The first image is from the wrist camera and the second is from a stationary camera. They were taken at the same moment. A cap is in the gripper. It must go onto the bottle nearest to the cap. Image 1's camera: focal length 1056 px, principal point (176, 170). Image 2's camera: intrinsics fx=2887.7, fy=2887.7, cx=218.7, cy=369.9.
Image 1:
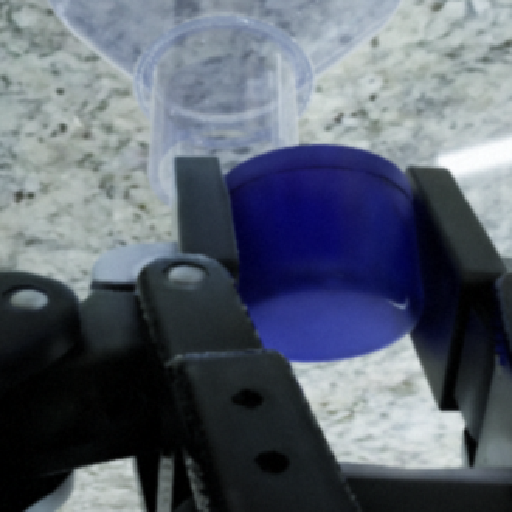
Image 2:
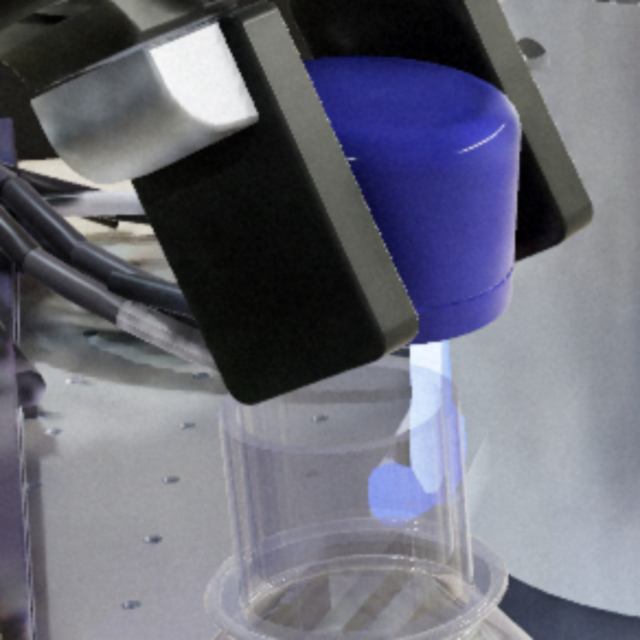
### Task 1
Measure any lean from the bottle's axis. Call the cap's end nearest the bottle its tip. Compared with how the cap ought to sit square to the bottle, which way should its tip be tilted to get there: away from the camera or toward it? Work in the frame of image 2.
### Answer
Toward it
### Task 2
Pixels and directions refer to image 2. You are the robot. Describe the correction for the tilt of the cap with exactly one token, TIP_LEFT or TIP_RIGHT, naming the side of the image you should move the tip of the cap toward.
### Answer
TIP_RIGHT
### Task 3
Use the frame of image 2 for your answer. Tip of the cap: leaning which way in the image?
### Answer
Left
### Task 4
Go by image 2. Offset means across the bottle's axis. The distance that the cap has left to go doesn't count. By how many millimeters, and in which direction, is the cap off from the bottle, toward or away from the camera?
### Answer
13.2 mm away from the camera
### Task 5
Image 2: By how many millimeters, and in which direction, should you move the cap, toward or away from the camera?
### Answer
13.2 mm toward the camera
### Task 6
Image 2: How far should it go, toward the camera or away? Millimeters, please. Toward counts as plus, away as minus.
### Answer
+13.2 mm
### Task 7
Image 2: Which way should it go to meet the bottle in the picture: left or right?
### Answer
Left
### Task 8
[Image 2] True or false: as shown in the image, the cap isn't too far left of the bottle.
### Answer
True
